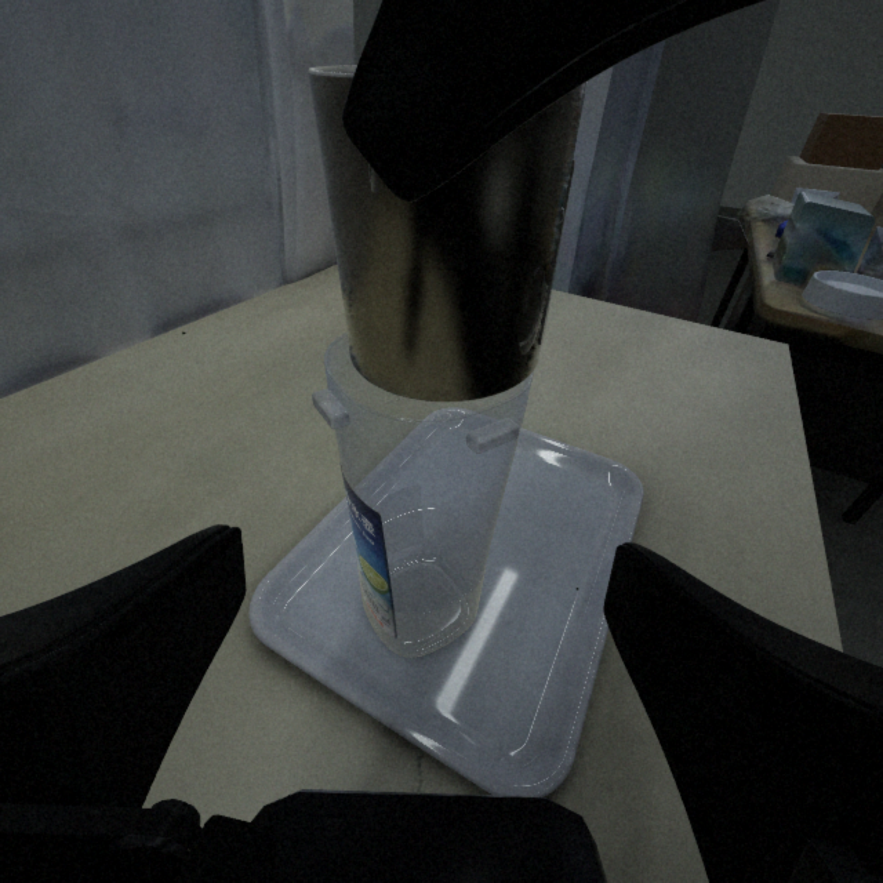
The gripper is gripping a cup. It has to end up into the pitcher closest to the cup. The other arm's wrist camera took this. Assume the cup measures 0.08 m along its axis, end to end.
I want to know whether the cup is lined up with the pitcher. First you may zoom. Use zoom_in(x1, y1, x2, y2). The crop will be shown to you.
zoom_in(260, 120, 650, 510)
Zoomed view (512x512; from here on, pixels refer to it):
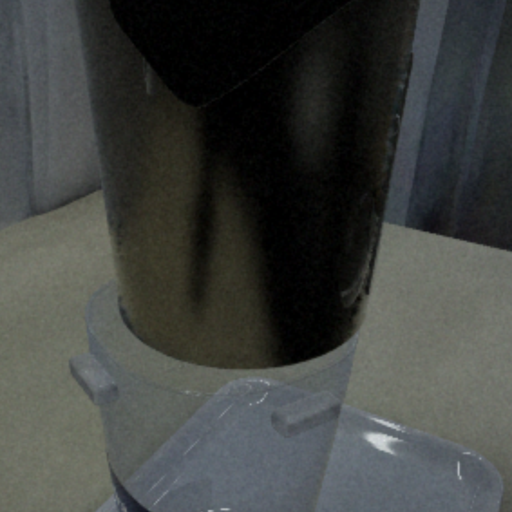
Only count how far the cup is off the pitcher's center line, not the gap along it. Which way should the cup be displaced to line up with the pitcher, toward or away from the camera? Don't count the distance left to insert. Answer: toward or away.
away
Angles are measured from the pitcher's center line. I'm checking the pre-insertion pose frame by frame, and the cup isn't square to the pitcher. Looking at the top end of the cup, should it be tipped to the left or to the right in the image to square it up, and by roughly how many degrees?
To the right, about 3°
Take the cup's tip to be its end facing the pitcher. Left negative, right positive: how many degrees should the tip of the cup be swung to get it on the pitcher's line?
-3°
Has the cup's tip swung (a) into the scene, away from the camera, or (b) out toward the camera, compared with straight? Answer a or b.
a
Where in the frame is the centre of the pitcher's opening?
(220, 313)
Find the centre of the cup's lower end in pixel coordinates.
(243, 298)
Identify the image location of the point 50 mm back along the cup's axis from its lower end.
(245, 104)
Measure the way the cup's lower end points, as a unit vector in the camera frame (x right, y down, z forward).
[-0.01, 0.75, 0.66]
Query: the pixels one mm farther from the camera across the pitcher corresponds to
1.6
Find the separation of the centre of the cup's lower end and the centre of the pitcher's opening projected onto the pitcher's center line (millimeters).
6.4 mm
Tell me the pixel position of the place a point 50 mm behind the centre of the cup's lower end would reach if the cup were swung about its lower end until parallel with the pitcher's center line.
(254, 102)
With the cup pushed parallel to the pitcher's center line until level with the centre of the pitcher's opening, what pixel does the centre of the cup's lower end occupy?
(241, 318)
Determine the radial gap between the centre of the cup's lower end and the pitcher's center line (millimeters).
6.7 mm
